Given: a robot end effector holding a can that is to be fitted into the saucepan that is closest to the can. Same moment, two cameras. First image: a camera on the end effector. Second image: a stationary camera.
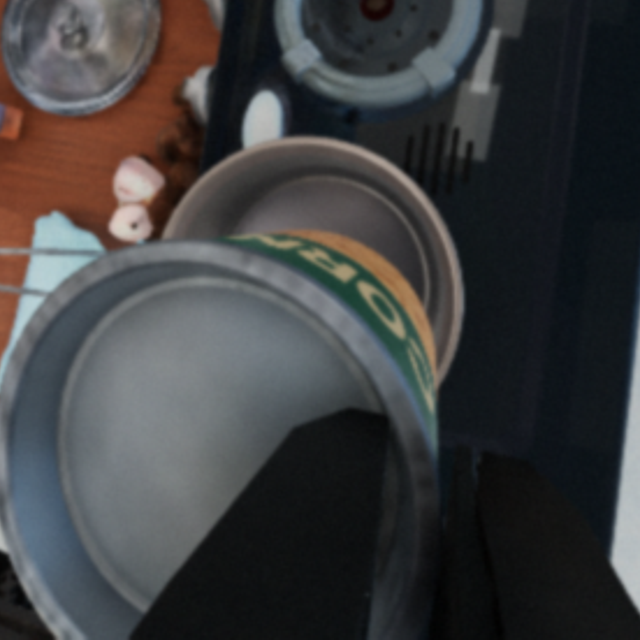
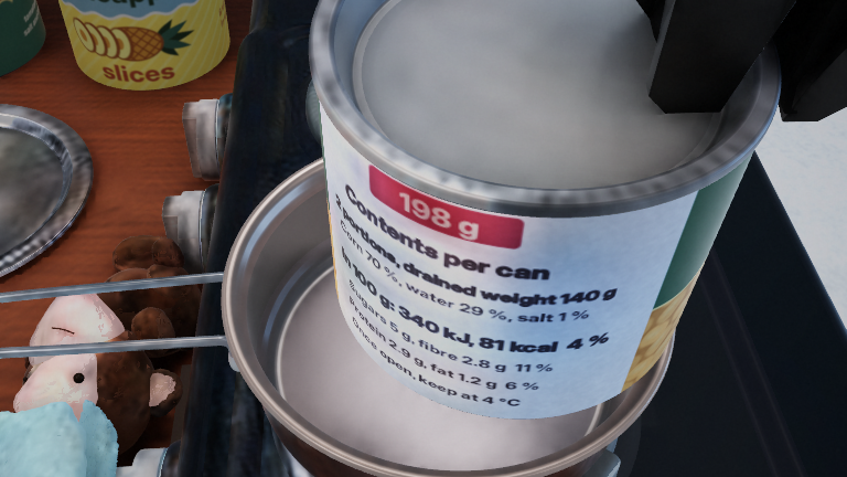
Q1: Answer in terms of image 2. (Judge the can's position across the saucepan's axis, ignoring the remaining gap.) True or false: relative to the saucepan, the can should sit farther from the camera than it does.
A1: True
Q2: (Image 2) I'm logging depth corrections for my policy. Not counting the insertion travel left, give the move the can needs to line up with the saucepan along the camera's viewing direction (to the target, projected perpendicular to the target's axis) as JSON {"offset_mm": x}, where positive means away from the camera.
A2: {"offset_mm": 9.9}
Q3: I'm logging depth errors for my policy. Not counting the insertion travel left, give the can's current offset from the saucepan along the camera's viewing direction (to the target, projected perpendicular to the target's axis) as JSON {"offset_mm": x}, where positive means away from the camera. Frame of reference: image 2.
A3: {"offset_mm": -9.9}
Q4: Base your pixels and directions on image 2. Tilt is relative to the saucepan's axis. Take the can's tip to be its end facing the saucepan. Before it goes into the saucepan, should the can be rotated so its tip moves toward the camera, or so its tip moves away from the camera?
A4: It should be rotated so its tip moves toward the camera.
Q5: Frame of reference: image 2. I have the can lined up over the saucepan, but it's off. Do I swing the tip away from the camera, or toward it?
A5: Toward the camera.
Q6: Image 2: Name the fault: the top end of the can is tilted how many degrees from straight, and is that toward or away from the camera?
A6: 5 degrees toward the camera
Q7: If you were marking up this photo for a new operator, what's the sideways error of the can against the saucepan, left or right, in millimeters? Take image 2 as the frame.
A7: Right, 10.9 mm
